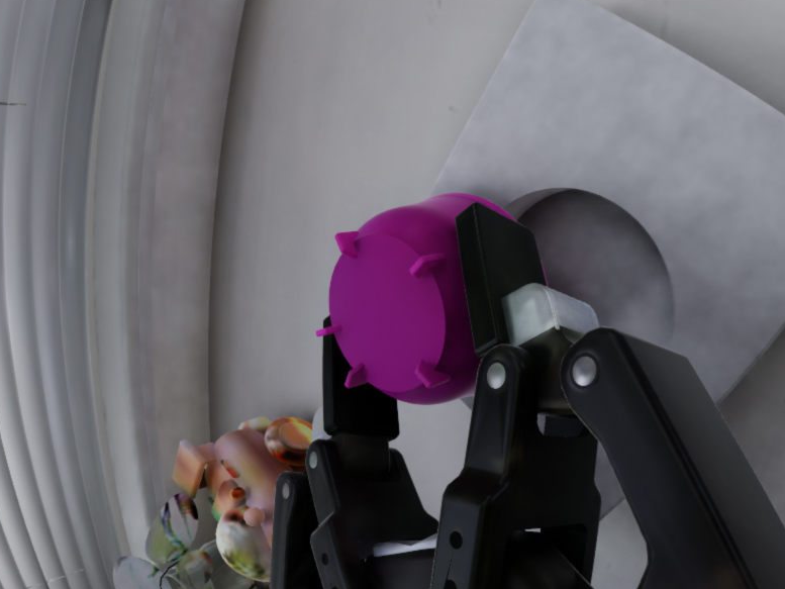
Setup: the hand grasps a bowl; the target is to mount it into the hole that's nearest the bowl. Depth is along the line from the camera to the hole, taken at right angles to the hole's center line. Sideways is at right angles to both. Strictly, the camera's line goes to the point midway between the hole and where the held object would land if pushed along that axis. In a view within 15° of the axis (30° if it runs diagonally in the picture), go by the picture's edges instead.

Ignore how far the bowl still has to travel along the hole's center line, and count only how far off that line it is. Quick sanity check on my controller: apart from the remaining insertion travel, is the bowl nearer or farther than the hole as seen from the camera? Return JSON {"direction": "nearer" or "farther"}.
{"direction": "farther"}
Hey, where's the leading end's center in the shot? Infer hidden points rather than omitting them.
(457, 296)
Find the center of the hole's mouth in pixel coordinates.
(559, 304)
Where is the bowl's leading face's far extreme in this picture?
(388, 320)
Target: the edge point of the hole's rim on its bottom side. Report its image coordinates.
(595, 411)
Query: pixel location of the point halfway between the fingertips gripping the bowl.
(415, 266)
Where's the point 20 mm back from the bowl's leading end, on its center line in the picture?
(412, 307)
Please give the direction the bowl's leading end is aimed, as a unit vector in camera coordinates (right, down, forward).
[0.57, -0.01, 0.82]
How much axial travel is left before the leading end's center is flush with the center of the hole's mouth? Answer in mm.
7.3 mm
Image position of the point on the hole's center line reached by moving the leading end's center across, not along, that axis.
(547, 309)
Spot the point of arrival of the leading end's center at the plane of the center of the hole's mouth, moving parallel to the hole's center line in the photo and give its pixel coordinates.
(471, 292)
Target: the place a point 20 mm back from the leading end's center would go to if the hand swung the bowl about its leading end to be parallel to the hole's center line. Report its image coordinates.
(412, 308)
